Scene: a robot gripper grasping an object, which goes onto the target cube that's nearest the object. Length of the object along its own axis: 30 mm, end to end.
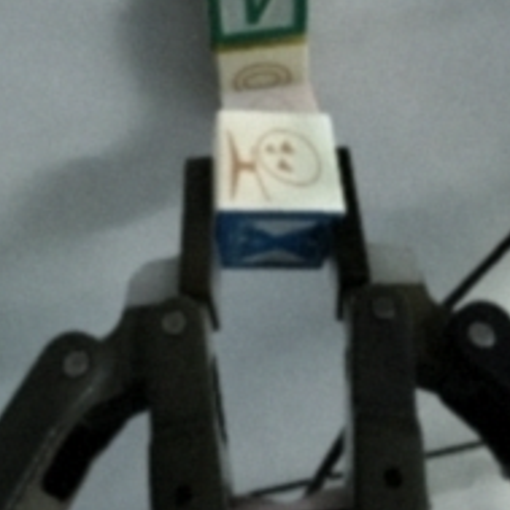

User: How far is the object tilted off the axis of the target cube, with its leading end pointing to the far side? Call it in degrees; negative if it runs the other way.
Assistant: -4
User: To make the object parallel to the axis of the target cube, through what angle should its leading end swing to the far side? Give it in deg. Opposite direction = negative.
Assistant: 4
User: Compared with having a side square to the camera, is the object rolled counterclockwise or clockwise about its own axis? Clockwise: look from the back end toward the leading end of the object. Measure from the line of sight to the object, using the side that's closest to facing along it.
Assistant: clockwise
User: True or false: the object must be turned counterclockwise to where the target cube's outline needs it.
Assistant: True
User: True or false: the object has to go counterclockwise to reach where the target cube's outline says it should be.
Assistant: True.
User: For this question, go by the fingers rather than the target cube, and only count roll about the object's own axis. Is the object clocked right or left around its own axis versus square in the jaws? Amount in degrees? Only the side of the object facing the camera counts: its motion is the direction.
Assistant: right, 9°
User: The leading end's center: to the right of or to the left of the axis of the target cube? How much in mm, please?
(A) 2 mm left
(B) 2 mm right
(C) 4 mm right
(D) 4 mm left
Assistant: D
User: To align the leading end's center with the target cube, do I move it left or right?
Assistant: right
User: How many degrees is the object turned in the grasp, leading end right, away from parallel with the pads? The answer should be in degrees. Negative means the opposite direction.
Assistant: 0
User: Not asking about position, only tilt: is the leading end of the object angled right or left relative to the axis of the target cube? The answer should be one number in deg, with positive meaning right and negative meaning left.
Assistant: 7
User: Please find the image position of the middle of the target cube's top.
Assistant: (263, 67)
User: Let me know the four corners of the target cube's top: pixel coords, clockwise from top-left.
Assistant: (214, 54), (308, 42), (308, 79), (219, 92)
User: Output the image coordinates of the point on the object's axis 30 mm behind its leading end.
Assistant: (273, 242)
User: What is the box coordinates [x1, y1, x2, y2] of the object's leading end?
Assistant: [211, 107, 330, 175]
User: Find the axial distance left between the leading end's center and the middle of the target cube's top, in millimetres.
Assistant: 33 mm
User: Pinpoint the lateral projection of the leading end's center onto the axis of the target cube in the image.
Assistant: (281, 141)
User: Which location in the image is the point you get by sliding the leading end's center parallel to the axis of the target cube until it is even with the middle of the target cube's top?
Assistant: (250, 69)
